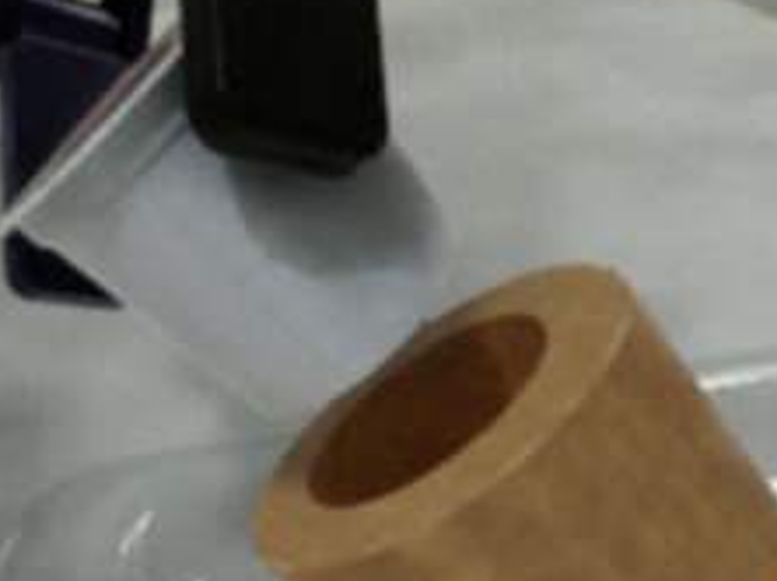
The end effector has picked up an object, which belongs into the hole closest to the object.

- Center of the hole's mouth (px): (419, 408)
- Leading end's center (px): (353, 320)
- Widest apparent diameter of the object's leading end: 268 px
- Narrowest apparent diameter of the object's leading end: 93 px
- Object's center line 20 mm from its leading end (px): (257, 218)
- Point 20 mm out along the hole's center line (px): (336, 304)
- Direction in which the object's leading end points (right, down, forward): [0.70, 0.63, 0.33]
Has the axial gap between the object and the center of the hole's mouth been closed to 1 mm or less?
No
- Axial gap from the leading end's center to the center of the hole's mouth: 17.1 mm
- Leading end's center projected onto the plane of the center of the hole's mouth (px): (425, 410)
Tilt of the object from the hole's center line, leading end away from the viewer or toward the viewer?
Away
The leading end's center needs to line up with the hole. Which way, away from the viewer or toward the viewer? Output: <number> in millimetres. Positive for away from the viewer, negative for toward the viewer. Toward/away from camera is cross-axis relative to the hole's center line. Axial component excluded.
2.1
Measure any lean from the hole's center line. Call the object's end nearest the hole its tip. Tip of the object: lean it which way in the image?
Left
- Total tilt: 7°
